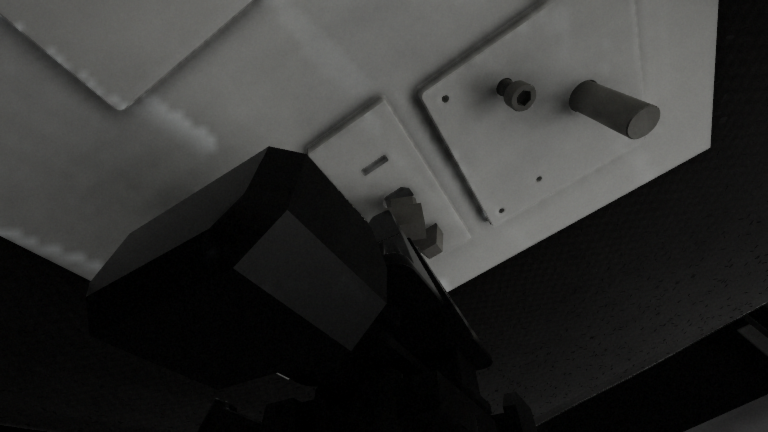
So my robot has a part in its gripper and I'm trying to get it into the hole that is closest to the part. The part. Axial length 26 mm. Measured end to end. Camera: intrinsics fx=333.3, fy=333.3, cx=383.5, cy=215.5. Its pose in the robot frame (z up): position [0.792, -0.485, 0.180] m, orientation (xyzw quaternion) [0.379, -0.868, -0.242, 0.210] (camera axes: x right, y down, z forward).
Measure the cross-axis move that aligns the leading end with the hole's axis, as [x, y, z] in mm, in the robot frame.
[0.7, 1.6, 0.0]

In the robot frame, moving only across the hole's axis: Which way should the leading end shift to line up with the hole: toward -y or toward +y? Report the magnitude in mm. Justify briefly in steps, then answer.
Move to the right ≈ -1.8 mm, along [-0.34, -0.94, 0.00]
Move further from the camera ≈ -0.1 mm, along [-0.94, 0.34, 0.00]
y: -1.8 × -0.94 + -0.1 × 0.34 = 1.7 mm
So: +y, 1.7 mm

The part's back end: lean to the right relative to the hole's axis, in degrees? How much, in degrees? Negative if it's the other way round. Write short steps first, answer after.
Leading end at (402,202)
20 mm back along its center line: (405,225)
If it were straight, that would be at (410,223)
The difference has a component of 5.9 px to the left
At about 1.84 px/mm, that's 5.9 / 1.84 = 3.2 mm
Its back end leans asin(3.2 / 20) = 9° that way, so its leading end points to the right
So: -9

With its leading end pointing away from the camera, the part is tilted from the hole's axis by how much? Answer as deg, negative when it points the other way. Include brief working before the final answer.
If it were straight, the part would be seen about 36° from end-on
It's seen about 38° from end-on
Its back end leans 38 - 36 = 2° further from the camera, so its leading end points nearer to the camera
So: -2

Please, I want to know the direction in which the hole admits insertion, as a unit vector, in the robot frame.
[0.00, 0.00, -1.00]

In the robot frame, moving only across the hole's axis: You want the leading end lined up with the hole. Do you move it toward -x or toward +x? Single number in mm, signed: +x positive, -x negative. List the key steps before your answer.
Move to the right ≈ -1.8 mm, along [-0.34, -0.94, 0.00]
Move further from the camera ≈ -0.1 mm, along [-0.94, 0.34, 0.00]
x: -1.8 × -0.34 + -0.1 × -0.94 = 0.7 mm
So: 0.7
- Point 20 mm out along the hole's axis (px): (404,217)
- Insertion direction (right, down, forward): [-0.18, -0.58, 0.79]
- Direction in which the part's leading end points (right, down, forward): [-0.04, -0.65, 0.76]
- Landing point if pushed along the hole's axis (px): (399,196)
